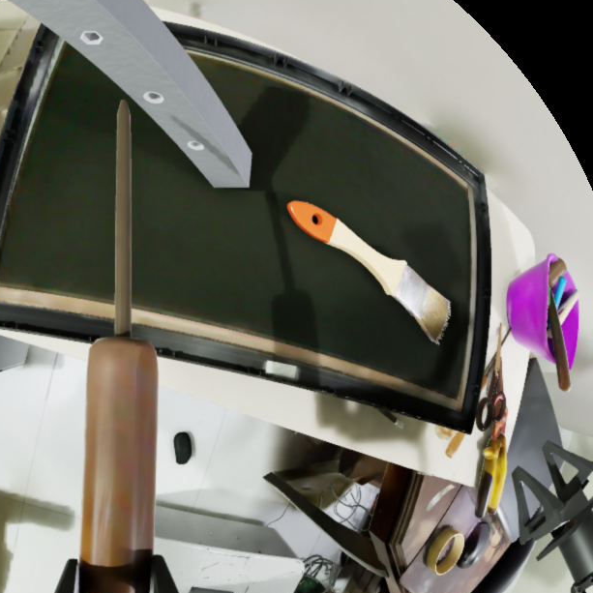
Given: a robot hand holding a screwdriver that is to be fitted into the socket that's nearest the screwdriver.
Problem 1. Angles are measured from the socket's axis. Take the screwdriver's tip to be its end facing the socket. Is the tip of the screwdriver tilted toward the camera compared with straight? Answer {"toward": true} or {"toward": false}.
{"toward": false}

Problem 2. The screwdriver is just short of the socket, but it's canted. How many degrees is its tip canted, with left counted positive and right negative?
+9°

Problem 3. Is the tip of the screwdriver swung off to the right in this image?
No.

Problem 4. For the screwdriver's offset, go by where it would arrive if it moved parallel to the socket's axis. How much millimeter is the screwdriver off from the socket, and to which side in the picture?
13 mm to the left

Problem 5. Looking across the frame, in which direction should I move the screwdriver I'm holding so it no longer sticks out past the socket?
To the right.

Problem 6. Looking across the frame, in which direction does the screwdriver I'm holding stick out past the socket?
To the left.

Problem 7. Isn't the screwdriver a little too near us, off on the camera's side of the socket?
Yes

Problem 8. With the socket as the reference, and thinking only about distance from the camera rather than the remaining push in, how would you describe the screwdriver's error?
Closer to the camera than the target

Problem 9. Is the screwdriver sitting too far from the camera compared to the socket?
No
